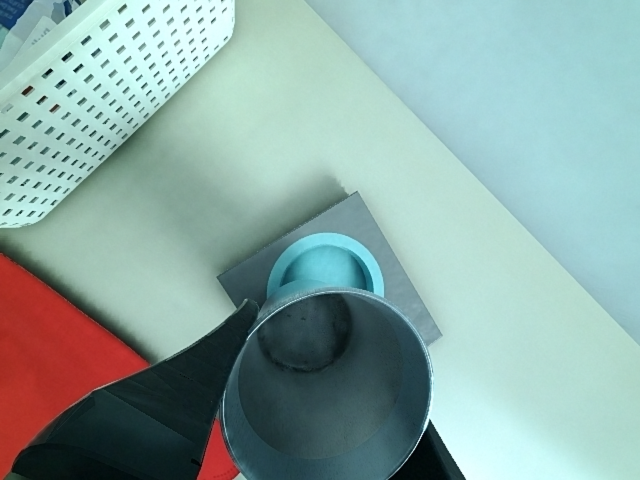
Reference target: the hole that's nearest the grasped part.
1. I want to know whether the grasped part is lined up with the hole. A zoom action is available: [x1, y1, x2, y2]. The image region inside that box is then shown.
[200, 160, 500, 460]
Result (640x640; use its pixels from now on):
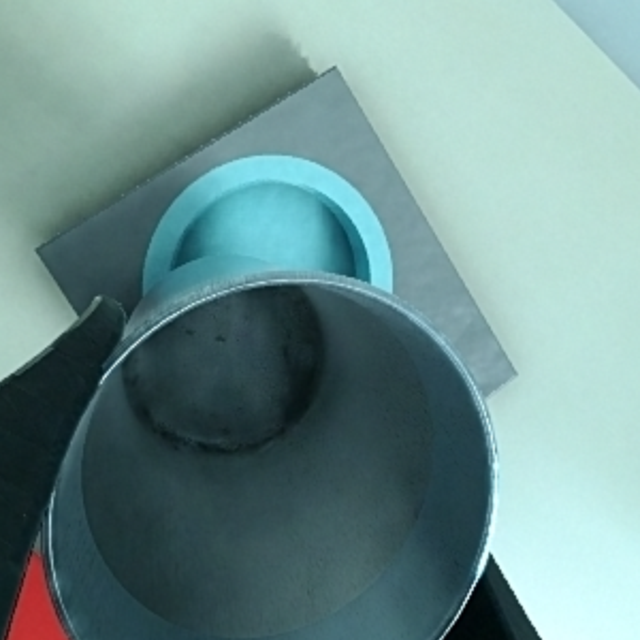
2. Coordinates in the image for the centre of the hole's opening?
(273, 283)
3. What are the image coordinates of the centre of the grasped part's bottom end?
(224, 354)
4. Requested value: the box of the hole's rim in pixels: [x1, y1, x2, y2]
[168, 179, 370, 388]
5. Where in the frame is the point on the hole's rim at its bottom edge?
(273, 388)
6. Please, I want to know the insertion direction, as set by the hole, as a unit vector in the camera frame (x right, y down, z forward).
[-0.21, 0.03, 0.98]
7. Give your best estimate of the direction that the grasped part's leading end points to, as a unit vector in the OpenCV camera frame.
[-0.18, -0.02, 0.98]
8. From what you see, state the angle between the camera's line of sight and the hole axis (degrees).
16 degrees
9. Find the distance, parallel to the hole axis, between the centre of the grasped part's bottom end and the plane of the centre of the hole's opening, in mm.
10 mm
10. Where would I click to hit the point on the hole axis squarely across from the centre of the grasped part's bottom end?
(281, 288)
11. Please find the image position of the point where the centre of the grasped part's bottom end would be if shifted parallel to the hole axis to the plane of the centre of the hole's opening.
(219, 345)
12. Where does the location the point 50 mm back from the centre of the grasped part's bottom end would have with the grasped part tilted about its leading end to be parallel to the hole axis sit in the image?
(261, 417)
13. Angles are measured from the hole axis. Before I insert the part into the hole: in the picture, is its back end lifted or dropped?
Dropped
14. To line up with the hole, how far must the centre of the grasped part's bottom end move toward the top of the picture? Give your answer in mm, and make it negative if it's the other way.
19
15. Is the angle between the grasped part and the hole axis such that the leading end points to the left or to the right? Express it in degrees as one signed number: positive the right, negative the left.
1
